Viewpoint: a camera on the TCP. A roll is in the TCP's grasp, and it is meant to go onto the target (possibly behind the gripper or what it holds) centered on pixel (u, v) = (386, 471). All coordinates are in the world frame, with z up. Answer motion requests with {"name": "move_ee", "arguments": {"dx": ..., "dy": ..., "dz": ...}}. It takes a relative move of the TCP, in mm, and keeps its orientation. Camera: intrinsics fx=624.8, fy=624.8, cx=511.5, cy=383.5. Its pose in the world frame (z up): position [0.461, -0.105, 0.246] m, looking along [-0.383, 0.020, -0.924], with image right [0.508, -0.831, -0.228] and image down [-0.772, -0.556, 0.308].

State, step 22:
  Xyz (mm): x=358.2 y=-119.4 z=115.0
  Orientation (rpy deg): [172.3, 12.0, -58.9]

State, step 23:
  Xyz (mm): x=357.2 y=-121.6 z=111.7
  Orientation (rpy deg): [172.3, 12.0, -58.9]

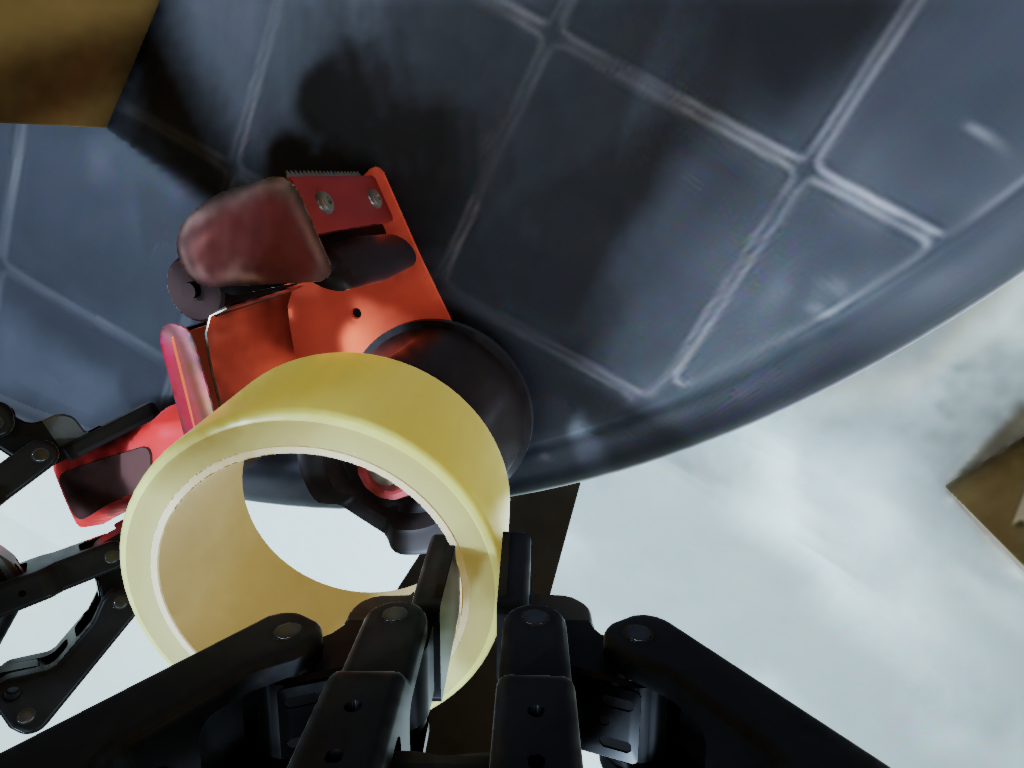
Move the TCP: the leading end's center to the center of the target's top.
{"name": "move_ee", "arguments": {"dx": 4.5, "dy": -2.0, "dz": -12.5}}
